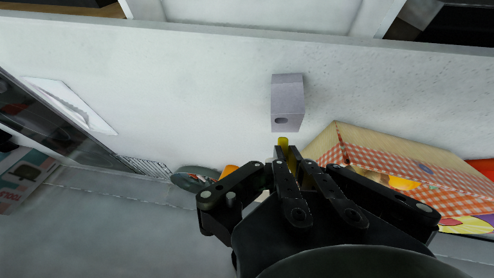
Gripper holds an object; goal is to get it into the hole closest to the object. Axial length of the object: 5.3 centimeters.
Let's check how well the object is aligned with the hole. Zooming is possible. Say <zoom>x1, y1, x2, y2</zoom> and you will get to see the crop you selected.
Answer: <zoom>230, 80, 330, 180</zoom>
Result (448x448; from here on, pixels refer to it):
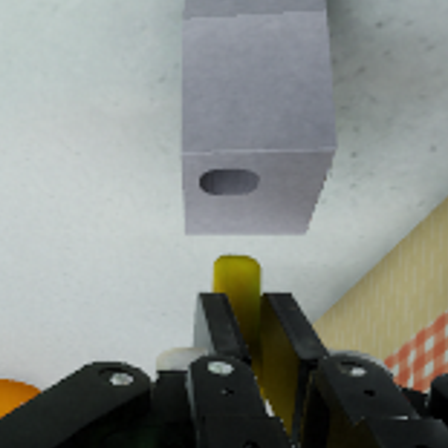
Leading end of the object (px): [237, 259]
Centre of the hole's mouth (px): [228, 182]
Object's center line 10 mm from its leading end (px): [236, 295]
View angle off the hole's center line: 62°
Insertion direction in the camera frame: [0.07, -0.93, 0.35]
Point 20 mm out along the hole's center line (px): [229, 247]
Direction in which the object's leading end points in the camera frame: [0.09, -0.93, 0.35]
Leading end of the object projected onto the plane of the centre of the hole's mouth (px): [235, 172]
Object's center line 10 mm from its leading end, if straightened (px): [237, 295]

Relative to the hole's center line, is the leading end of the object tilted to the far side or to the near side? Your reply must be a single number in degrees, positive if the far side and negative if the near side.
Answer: 0

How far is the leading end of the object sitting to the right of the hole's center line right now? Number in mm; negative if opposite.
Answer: 1.9

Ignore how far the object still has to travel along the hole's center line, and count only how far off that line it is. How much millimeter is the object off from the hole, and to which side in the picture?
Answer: 1.9 mm to the right

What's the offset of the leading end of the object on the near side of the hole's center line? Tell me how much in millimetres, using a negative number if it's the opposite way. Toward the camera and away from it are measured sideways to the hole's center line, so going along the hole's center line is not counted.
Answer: 5.9

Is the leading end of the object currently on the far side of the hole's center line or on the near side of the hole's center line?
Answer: Near side
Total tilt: 1°
